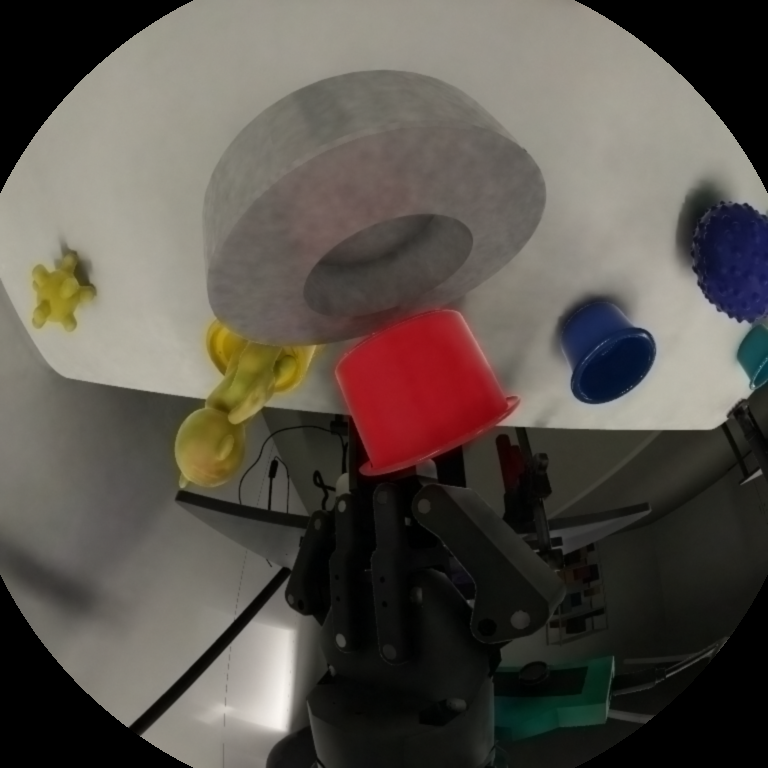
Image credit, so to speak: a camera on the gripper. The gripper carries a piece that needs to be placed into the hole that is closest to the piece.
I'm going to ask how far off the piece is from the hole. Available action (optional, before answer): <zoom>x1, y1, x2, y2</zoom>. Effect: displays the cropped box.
<zoom>140, 190, 540, 590</zoom>
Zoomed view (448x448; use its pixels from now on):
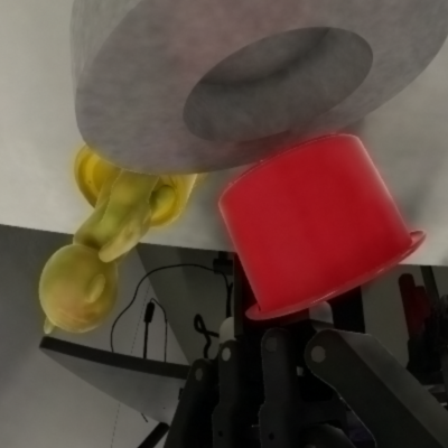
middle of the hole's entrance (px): [281, 94]
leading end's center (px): [287, 169]
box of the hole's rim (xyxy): [183, 27, 373, 142]
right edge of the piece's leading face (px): [354, 138]
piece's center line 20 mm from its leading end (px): [311, 218]
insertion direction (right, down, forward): [-0.34, -0.93, 0.13]
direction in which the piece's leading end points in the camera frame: [-0.41, -0.90, 0.11]
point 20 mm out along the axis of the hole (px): [305, 153]
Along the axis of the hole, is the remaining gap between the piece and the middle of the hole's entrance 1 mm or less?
no
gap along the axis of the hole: 15.5 mm
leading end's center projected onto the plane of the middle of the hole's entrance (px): [273, 132]
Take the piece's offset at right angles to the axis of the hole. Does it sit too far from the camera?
Yes.
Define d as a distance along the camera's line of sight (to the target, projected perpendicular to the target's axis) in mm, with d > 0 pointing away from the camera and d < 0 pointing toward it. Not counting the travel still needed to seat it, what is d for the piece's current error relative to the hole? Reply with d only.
27.2
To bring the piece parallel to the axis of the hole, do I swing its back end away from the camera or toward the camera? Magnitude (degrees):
toward, 1°
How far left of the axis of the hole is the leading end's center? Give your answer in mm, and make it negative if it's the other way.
7.3
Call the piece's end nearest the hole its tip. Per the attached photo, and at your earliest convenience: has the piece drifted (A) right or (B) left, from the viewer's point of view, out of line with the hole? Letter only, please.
B
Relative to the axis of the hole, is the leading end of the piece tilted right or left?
left
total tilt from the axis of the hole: 5°
